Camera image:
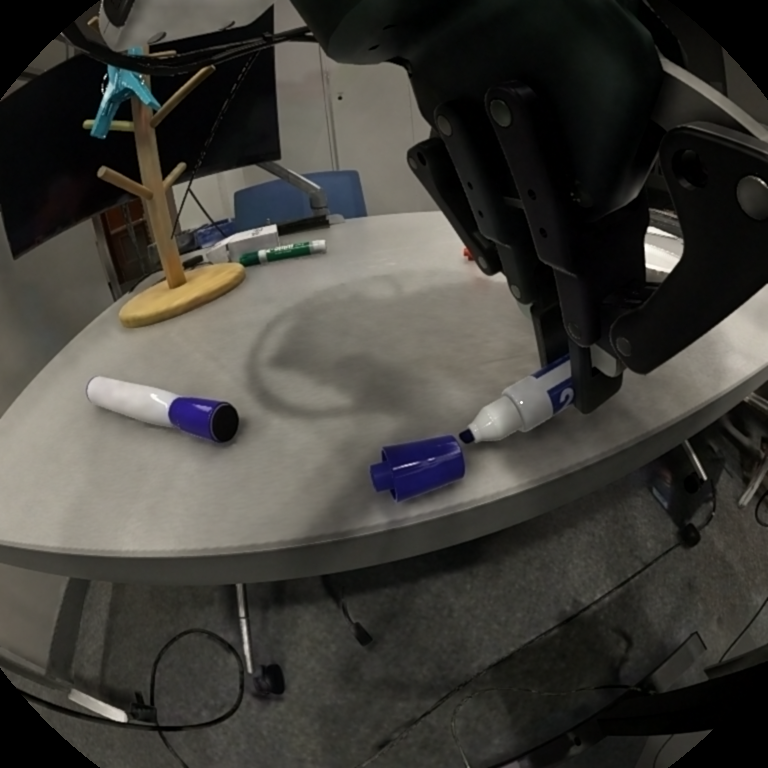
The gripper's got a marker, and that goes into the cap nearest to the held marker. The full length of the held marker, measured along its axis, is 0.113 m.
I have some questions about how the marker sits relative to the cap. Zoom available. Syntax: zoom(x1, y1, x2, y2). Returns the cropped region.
zoom(390, 330, 540, 480)
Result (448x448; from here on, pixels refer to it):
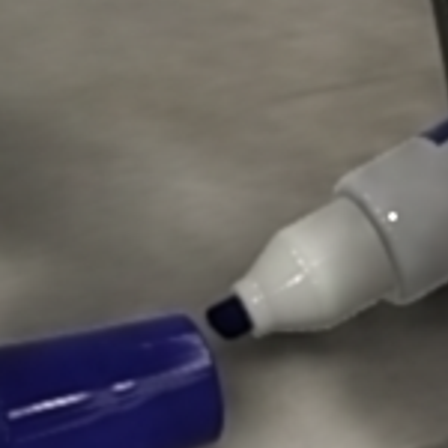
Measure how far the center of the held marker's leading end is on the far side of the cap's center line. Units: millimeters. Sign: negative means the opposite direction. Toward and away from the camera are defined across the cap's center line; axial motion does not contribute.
4.0
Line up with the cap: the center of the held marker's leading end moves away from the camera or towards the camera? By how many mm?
Towards, 4.0 mm
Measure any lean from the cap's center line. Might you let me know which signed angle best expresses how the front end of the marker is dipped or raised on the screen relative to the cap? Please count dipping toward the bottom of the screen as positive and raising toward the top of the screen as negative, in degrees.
+11°
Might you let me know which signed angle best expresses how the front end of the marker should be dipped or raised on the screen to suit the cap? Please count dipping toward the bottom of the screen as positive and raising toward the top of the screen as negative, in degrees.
-11°
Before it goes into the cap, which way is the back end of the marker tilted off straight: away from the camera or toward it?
The back end is tilted 14° toward the camera.
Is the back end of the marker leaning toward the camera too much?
Yes
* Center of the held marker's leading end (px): (208, 326)
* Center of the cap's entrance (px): (195, 378)
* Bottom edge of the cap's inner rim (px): (210, 436)
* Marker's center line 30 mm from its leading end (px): (422, 210)
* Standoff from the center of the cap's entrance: 4.6 mm
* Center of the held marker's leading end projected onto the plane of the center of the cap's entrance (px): (172, 337)
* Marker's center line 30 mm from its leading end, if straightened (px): (416, 263)
